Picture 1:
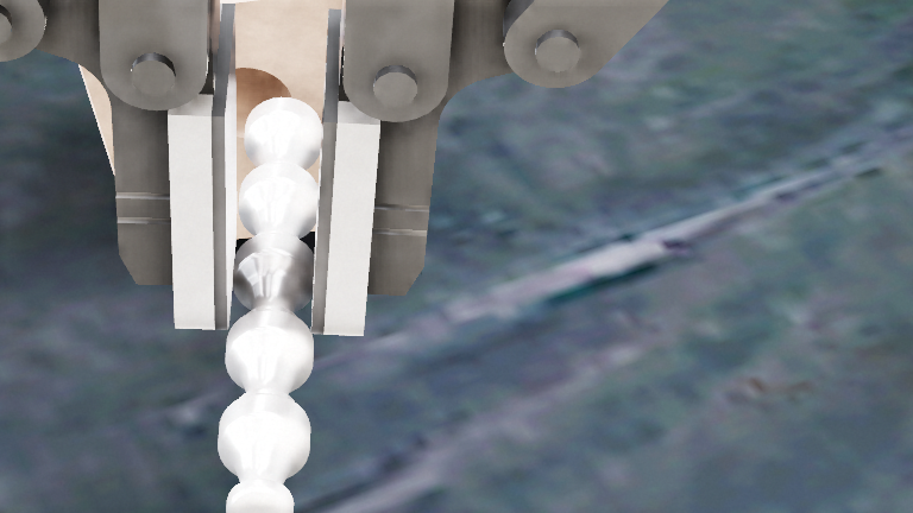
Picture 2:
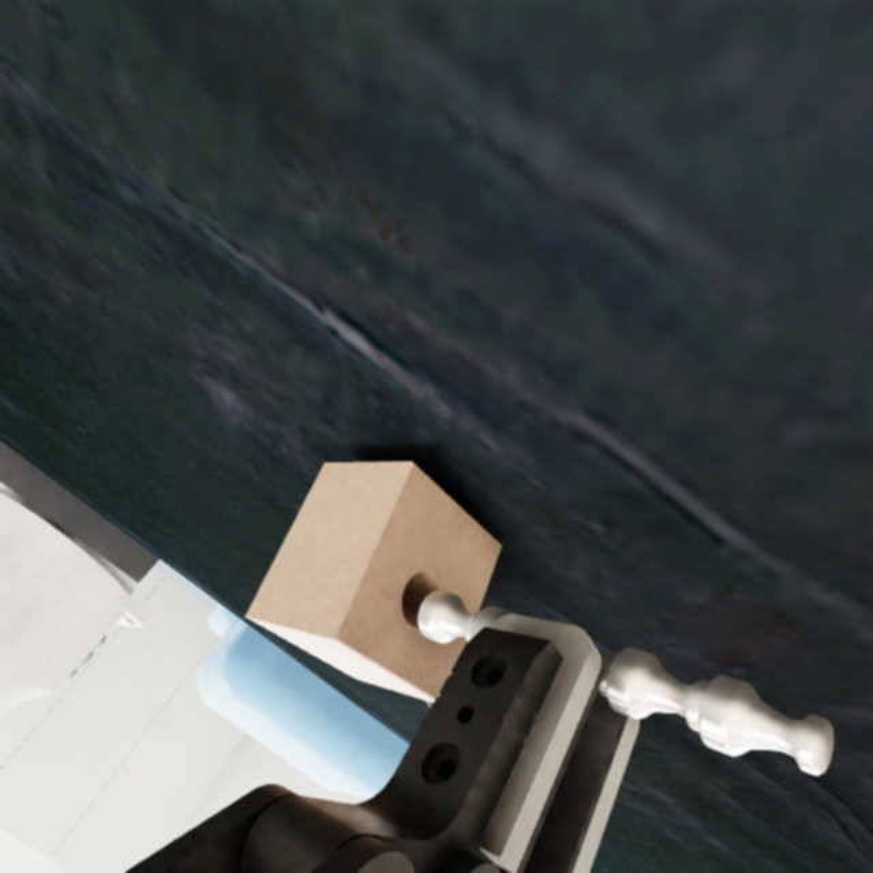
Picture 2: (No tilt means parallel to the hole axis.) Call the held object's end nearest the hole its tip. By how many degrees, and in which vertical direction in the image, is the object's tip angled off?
6° up
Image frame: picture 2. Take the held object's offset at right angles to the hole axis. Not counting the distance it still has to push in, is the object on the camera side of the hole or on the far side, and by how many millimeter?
On the camera side, 9 mm.
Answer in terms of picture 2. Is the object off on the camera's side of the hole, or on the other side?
the camera's side
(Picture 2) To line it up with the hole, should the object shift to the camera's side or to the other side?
the other side
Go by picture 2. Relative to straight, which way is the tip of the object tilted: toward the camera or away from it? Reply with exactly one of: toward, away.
away
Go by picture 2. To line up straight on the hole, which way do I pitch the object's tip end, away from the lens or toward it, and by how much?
Toward the lens, 4°
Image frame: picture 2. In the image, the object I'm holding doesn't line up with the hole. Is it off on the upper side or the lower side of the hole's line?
lower
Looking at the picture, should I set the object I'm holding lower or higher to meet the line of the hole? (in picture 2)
higher
